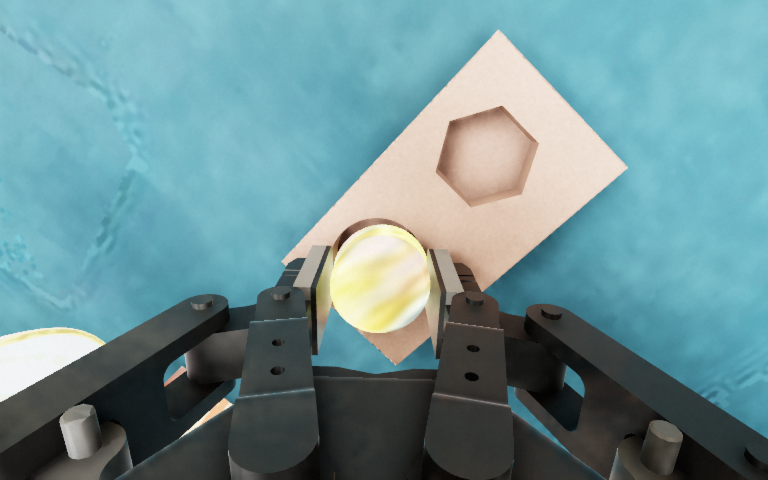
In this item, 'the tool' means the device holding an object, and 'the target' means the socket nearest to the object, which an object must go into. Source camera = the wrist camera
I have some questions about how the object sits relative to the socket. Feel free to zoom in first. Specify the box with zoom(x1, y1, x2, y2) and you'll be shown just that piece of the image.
zoom(310, 200, 480, 370)
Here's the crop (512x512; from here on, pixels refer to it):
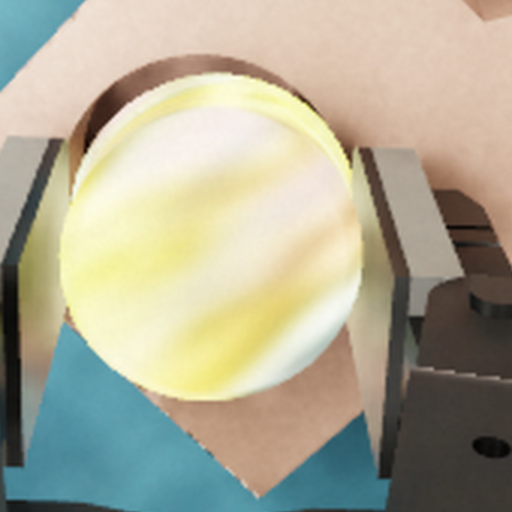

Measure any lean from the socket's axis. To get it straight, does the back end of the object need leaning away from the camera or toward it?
Away from the camera
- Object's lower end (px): (212, 211)
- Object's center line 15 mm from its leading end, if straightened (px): (195, 257)
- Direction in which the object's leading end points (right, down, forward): [0.01, -0.17, 0.99]
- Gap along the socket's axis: 3.9 mm
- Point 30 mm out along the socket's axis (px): (161, 290)
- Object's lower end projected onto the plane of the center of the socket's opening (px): (216, 200)
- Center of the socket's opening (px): (200, 193)

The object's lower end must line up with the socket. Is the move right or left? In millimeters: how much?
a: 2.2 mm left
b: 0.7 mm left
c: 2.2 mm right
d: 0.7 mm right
a

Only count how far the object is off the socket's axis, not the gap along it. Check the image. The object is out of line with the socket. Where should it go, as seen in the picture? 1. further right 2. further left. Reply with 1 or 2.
2
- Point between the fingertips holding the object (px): (208, 237)
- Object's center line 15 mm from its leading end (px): (209, 242)
